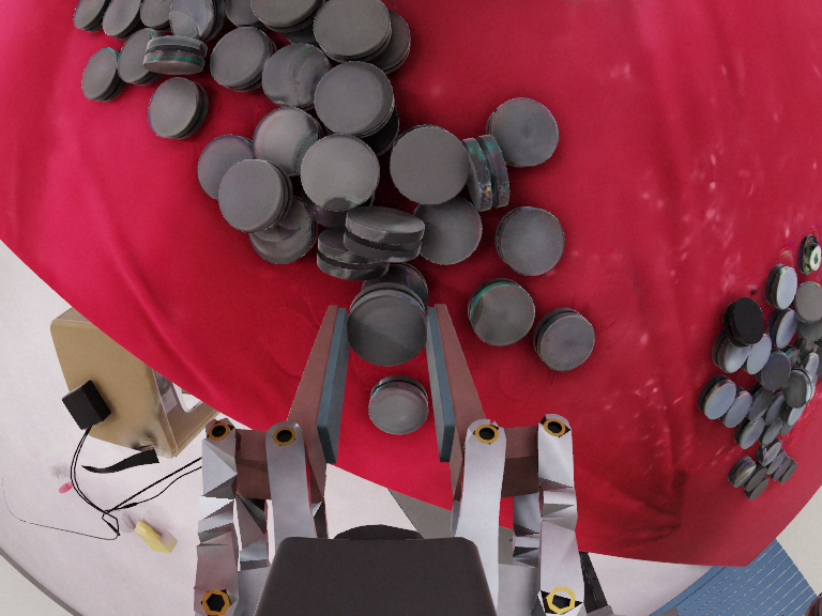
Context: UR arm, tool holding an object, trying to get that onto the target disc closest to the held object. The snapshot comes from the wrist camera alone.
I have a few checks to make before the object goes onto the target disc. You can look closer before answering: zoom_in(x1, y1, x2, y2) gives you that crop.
zoom_in(310, 230, 460, 380)
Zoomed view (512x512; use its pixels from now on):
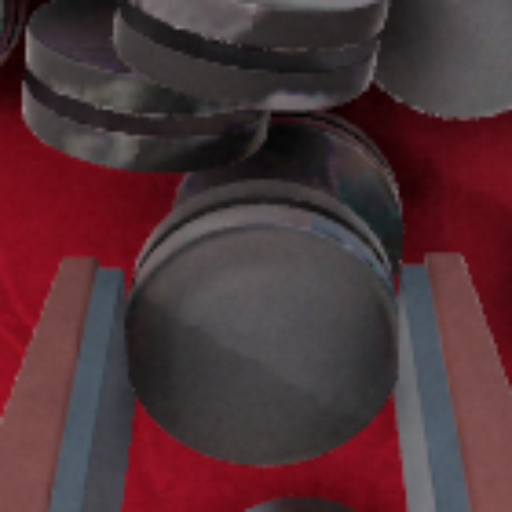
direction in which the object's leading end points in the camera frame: [-0.06, -0.44, 0.90]
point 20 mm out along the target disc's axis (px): (279, 288)
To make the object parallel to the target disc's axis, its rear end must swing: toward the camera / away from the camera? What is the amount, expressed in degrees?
6 degrees toward
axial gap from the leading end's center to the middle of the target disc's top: 20.0 mm
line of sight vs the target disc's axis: 18 degrees
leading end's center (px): (262, 300)
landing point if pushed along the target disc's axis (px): (270, 249)
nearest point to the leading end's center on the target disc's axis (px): (279, 288)
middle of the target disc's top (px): (285, 239)
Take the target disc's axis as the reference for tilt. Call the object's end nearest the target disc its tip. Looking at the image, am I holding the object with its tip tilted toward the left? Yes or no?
Yes
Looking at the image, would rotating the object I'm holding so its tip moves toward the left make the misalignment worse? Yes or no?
Yes
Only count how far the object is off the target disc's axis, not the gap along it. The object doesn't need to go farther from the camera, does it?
No, it doesn't.
